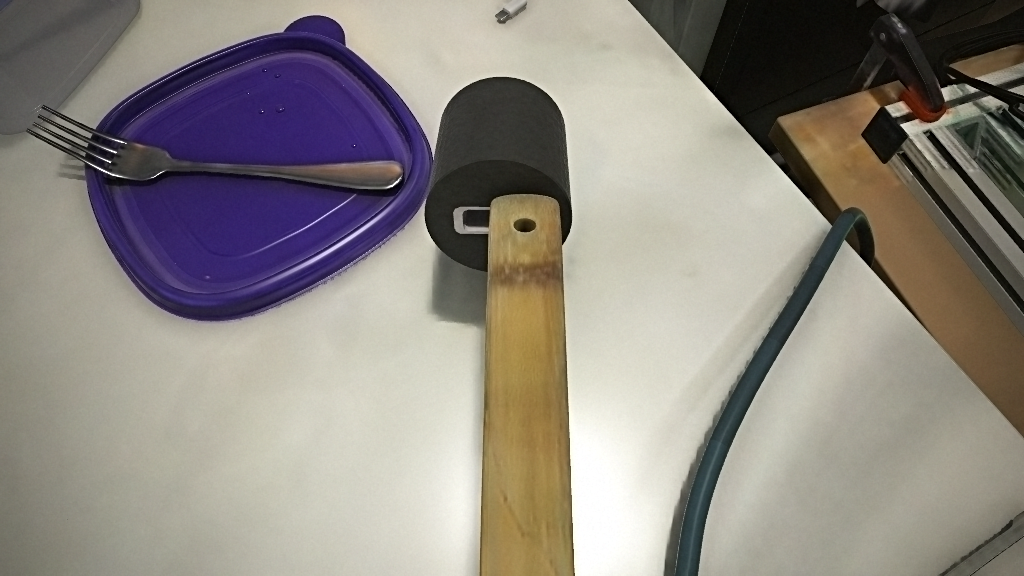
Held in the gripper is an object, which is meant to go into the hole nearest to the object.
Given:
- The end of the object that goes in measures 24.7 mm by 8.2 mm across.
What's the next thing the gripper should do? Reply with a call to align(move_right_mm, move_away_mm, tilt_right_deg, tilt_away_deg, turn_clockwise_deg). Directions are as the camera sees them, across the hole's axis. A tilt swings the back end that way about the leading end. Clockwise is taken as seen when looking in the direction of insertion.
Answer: align(-9.5, 12.5, 0, 1, 0)
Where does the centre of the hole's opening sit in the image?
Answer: (498, 220)
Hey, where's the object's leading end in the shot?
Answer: (524, 200)
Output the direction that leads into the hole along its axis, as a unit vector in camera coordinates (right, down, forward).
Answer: [0.02, -0.71, 0.70]
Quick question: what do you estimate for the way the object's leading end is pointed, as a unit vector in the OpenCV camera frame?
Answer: [0.01, -0.70, 0.71]
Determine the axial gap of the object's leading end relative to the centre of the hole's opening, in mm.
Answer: 3.3
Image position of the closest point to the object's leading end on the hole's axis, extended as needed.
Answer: (498, 226)
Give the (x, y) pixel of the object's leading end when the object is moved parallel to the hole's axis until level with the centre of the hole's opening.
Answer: (524, 195)
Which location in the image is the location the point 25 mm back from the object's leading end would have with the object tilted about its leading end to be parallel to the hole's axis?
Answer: (524, 246)
